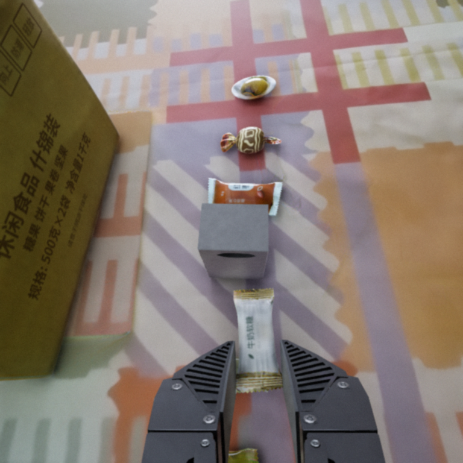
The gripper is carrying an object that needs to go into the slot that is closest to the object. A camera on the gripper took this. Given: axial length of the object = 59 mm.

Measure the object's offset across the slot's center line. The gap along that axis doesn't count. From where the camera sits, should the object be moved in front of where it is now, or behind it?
in front

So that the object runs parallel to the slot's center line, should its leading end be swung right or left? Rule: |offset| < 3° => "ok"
right

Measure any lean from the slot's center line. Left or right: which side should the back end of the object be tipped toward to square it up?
Left
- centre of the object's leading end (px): [253, 288]
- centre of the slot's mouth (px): [236, 255]
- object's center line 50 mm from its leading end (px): [259, 375]
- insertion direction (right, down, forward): [0.04, -0.92, 0.40]
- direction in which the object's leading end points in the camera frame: [-0.03, -0.88, 0.47]
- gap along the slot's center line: 19.3 mm
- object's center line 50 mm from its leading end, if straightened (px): [251, 375]
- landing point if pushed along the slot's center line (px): [253, 259]
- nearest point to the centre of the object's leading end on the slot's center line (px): [235, 285]
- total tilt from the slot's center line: 6°
